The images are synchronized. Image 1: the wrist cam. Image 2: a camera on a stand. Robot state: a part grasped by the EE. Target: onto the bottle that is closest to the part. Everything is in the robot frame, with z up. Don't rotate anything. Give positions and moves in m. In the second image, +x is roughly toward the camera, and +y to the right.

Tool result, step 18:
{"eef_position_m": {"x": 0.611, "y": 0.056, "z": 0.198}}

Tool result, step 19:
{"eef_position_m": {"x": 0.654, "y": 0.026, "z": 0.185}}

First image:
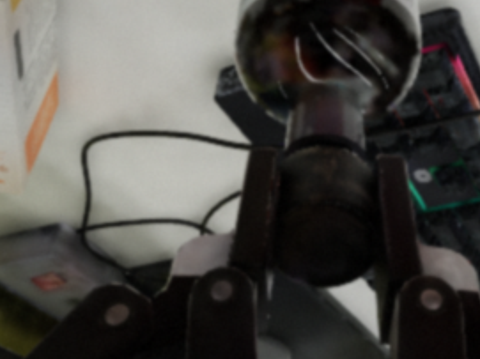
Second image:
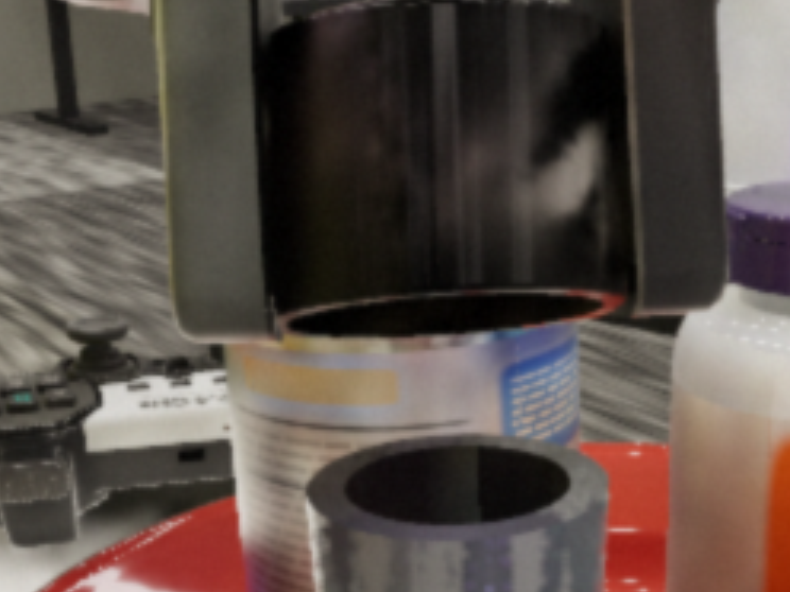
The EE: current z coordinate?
0.185 m

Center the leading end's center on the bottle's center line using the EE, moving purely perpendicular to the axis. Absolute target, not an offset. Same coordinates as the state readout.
{"x": 0.657, "y": 0.026, "z": 0.185}

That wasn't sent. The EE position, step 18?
{"x": 0.611, "y": 0.056, "z": 0.198}
